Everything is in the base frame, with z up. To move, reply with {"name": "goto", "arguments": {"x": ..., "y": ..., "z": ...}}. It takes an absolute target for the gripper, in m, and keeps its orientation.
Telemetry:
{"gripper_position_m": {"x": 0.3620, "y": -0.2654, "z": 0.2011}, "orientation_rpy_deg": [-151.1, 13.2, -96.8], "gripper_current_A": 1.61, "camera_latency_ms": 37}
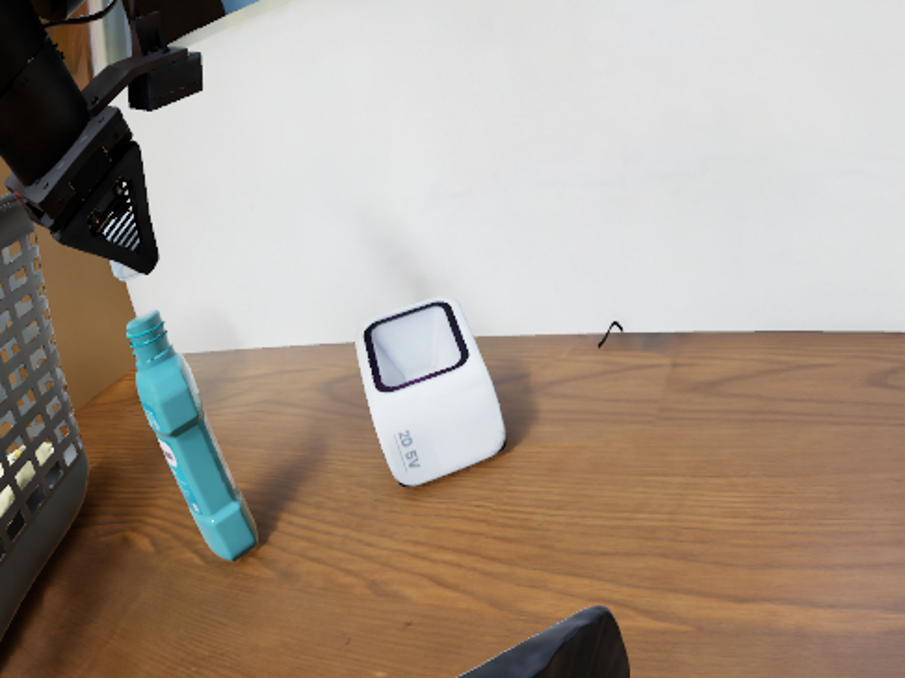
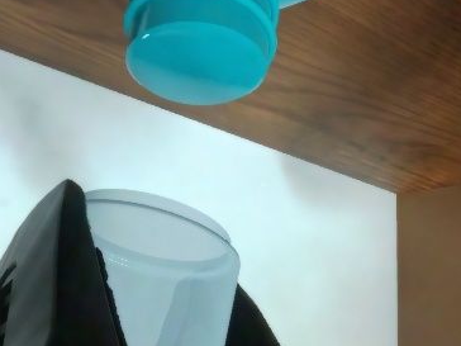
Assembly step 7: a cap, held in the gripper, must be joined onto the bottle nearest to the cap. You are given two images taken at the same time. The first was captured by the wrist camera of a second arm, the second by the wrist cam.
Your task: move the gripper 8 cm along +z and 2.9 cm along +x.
{"name": "goto", "arguments": {"x": 0.3910, "y": -0.2654, "z": 0.2811}}
